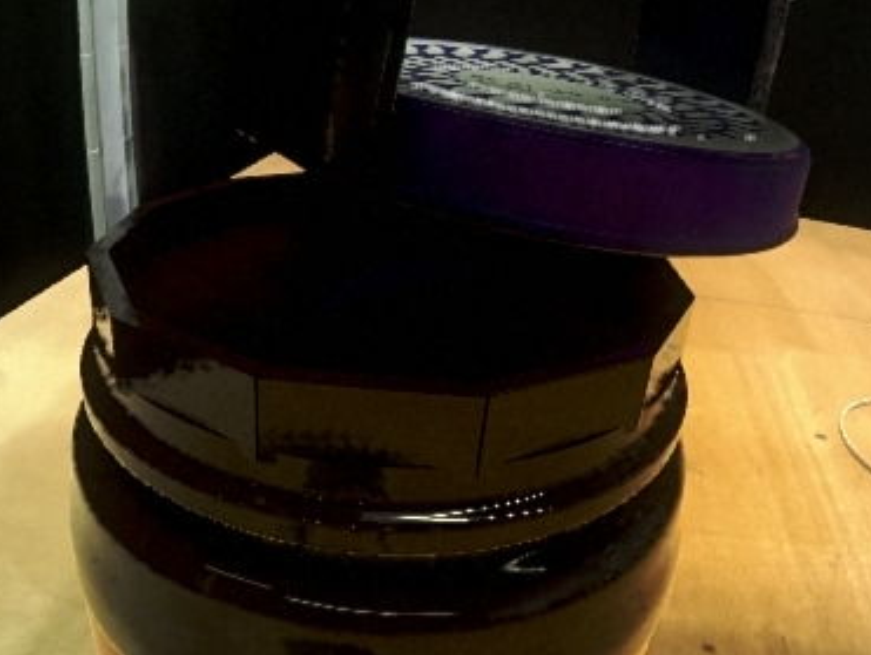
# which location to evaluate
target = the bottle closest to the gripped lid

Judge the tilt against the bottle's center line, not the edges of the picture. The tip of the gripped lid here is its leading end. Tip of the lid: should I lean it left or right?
Right.

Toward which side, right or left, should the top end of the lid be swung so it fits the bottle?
left

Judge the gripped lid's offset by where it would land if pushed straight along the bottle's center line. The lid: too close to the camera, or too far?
Too far

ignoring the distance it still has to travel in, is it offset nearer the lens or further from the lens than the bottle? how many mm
further from the lens, 24.4 mm

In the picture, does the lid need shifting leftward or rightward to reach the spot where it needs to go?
It needs shifting leftward.

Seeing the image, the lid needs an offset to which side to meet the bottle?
The left

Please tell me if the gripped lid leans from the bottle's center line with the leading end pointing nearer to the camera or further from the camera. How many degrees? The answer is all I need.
1 degree further
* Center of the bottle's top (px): [392, 243]
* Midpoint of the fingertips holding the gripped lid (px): [530, 183]
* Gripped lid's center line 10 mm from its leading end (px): [552, 77]
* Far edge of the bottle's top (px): [419, 171]
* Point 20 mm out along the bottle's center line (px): [402, 42]
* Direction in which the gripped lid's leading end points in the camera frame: [-0.10, 0.90, 0.43]
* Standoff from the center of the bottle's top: 5.1 mm
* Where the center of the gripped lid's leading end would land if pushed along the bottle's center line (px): [534, 193]
